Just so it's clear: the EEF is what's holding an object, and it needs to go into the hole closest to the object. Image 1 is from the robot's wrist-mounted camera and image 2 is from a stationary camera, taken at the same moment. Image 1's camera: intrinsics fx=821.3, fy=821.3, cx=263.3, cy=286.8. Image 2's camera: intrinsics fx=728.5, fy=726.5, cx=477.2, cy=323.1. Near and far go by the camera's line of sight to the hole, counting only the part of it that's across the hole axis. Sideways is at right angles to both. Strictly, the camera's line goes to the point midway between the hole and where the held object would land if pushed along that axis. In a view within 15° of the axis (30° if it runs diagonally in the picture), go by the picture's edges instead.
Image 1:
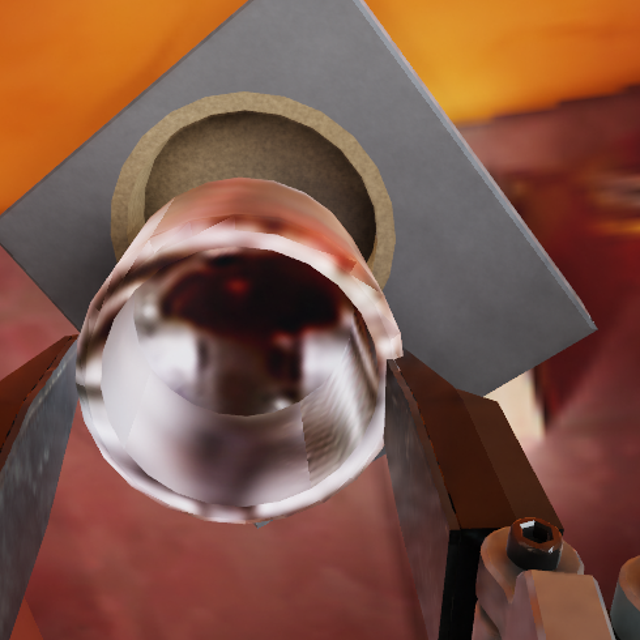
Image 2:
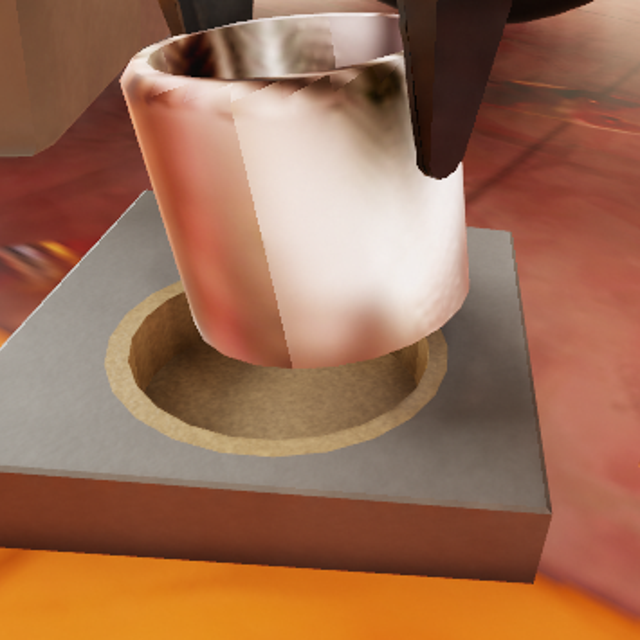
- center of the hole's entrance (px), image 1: (249, 237)
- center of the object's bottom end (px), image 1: (243, 302)
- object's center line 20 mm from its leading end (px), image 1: (243, 331)
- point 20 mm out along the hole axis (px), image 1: (234, 270)
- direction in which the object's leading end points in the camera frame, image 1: [-0.02, -0.26, 0.97]
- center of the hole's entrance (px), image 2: (286, 341)
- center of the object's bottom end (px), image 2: (335, 287)
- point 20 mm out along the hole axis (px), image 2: (285, 248)
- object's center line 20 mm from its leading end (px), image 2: (317, 192)
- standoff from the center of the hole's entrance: 0.0075 m
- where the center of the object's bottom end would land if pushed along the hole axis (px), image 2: (334, 319)
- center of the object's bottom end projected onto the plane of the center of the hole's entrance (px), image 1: (249, 288)

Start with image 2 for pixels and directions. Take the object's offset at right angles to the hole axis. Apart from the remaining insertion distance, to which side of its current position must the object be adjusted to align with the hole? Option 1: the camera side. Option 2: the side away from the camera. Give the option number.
1

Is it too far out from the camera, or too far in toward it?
Too far out from the camera, 7.8 mm.

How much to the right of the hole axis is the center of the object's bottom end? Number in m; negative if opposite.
0.0090

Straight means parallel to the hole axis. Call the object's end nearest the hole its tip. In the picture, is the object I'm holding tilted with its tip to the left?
No
